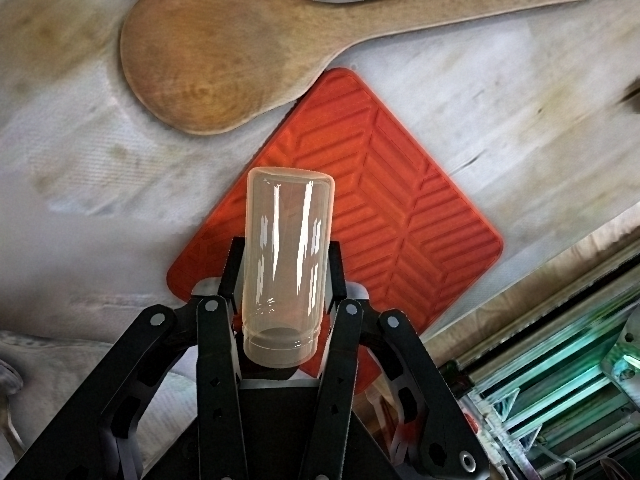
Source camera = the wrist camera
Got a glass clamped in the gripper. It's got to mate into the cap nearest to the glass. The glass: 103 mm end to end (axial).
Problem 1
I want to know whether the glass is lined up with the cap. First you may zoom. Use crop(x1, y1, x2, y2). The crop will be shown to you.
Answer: crop(140, 100, 490, 450)
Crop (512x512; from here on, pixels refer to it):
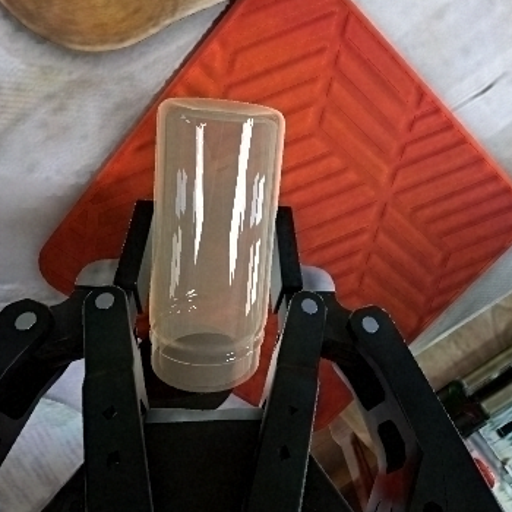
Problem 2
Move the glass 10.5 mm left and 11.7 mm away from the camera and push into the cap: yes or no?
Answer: No. Swing the glass's tail end 7° left and 6° towards the camera, pivoting on its leading end. Then make that move, and slide it straight in.
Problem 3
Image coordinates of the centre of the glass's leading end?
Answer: (206, 356)
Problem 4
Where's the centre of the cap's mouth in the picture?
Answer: (181, 356)
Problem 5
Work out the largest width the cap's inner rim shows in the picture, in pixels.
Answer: 110
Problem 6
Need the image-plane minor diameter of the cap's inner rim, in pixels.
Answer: 70
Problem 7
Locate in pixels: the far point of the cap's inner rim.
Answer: (180, 325)
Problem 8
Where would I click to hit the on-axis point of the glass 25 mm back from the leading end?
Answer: (210, 300)
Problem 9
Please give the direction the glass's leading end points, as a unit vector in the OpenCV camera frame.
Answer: [-0.09, 0.98, 0.15]
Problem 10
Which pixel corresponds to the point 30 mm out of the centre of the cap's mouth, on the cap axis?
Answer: (176, 298)
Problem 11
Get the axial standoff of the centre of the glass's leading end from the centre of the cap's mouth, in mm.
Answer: 7.4
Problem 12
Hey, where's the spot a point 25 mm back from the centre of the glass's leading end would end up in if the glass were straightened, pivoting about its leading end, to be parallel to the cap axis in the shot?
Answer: (203, 304)
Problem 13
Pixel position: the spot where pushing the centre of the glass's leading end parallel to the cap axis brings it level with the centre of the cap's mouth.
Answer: (207, 370)
